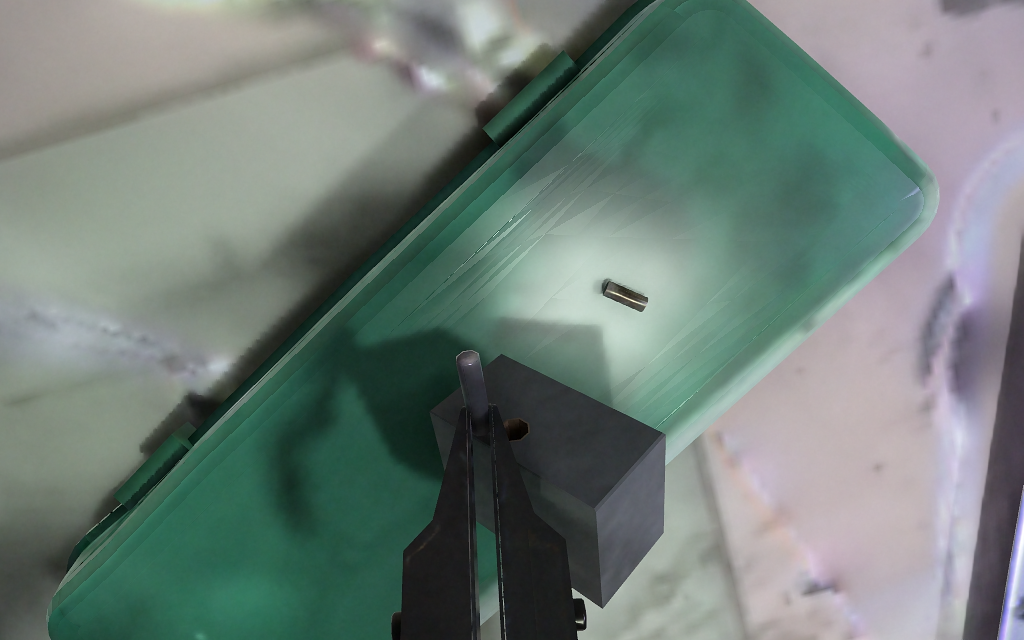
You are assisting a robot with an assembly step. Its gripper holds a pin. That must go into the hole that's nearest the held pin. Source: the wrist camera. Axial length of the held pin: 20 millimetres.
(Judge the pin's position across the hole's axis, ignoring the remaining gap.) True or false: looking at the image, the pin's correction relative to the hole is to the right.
True
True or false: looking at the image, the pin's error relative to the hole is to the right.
False
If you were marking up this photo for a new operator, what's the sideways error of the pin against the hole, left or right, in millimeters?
Left, 6.7 mm
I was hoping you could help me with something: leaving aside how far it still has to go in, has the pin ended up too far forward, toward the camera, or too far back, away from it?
forward
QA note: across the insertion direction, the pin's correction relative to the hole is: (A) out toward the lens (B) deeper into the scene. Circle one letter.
B
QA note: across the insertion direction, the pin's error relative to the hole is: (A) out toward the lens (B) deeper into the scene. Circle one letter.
A
